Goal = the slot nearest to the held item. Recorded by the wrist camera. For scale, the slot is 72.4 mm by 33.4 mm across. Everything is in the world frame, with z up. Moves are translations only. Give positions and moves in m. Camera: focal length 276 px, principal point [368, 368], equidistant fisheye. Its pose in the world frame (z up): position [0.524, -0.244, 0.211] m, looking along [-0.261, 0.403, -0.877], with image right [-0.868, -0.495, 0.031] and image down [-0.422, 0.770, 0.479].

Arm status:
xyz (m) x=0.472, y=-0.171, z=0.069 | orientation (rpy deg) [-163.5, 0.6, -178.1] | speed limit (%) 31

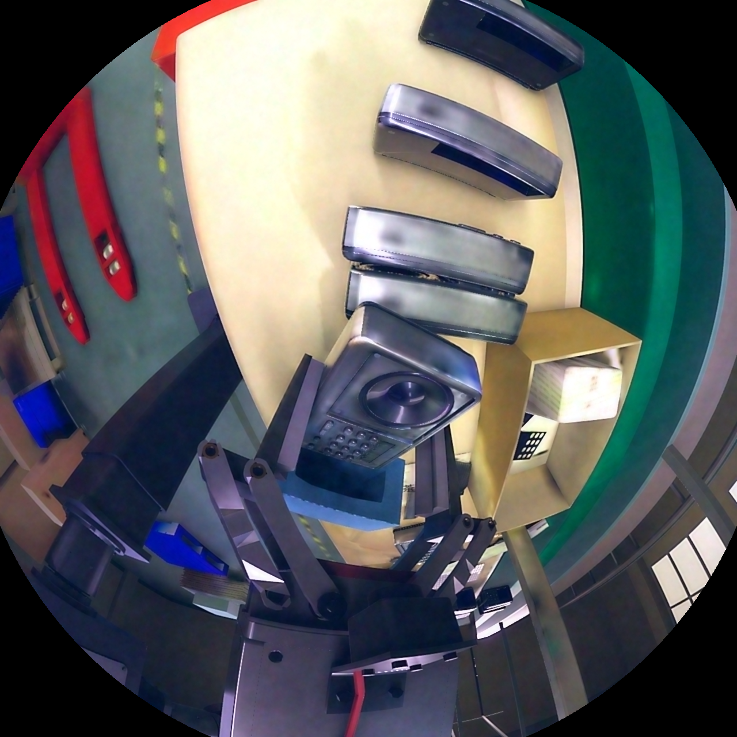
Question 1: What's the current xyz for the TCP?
x=0.472, y=-0.171, z=0.069
